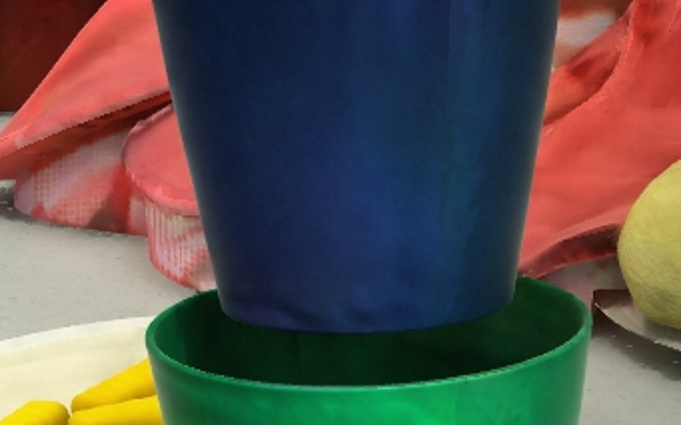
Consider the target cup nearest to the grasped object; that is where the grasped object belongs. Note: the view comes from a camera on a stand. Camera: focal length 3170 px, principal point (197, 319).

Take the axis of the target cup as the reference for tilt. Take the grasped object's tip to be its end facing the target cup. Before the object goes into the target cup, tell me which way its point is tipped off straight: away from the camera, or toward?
Toward

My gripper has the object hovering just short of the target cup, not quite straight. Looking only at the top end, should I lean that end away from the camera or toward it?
Toward the camera.

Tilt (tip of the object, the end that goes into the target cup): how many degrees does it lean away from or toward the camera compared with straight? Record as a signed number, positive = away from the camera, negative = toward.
-3°
